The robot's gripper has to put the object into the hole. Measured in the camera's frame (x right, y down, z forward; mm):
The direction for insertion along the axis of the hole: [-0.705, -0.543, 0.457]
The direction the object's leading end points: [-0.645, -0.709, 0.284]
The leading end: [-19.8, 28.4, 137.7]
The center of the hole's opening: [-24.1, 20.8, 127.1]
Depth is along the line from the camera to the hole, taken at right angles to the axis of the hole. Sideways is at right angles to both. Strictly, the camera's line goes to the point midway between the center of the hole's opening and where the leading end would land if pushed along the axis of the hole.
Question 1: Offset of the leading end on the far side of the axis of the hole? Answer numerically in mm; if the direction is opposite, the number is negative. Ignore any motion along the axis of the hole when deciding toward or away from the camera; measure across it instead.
+13
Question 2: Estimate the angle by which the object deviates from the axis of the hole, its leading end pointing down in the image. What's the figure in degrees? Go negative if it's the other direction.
-6.5
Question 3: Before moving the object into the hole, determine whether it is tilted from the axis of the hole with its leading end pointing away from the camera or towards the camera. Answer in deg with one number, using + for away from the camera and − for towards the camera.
-12.6
